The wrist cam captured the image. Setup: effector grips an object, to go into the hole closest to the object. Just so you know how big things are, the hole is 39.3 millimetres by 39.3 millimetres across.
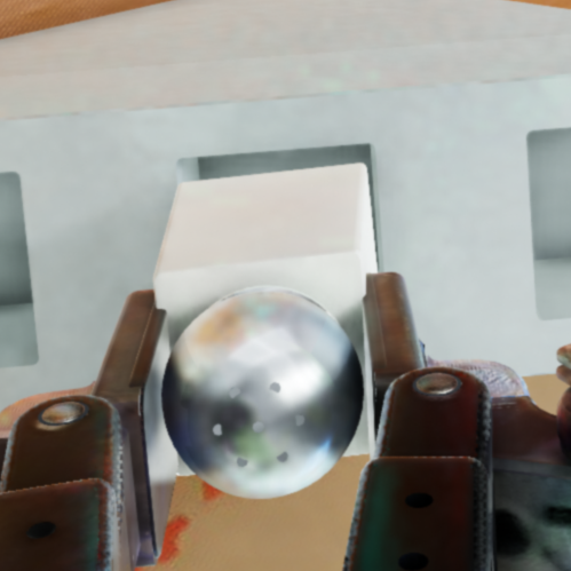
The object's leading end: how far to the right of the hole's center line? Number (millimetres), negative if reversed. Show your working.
Leading end at (281, 265), hole at (283, 247)
Gap along the axis ≈ 17.9 mm
Pushed straight in, it lands at (284, 236)
Its miss has a component of 0.4 px right
Scale that way ≈ 5.05 px/mm
Offset = 0.4 / 5.05 = 0.1 mm
=> +0.1

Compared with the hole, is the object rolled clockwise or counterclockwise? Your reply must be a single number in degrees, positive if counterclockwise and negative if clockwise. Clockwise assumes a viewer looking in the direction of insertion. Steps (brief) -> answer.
Across its leading end, its midline runs from (187, 275) to (375, 254)
Matched to the hole, that would run from (186, 273) to (375, 257)
So it's rolled about 2° counterclockwise
=> +2

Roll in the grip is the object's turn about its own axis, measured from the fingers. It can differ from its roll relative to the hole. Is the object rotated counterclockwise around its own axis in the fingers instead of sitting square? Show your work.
Across its leading end, its midline runs from (187, 275) to (375, 254)
Square in the fingers, that would run from (186, 272) to (376, 258)
So it's rolled about 2° counterclockwise
=> yes

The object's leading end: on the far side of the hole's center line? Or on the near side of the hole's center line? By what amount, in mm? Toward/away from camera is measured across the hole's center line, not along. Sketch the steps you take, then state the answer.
Leading end at (281, 265), hole at (283, 247)
Gap along the axis ≈ 17.9 mm
Pushed straight in, it lands at (284, 236)
Its miss has a component of 11.1 px to the near side
Scale that way ≈ 4.91 px/mm
Offset = 11.1 / 4.91 = 2.3 mm
=> near side, 2.3 mm

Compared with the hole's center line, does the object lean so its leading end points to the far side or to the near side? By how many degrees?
far side, 4 degrees

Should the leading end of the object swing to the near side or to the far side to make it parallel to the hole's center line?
near side

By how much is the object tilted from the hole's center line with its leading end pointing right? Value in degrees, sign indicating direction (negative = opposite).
+1
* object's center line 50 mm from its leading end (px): (269, 349)
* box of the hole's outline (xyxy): [175, 142, 388, 351]
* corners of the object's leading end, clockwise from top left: (177, 182), (366, 161), (385, 347), (197, 369)
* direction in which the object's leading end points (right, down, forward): [-0.06, -0.03, 1.00]
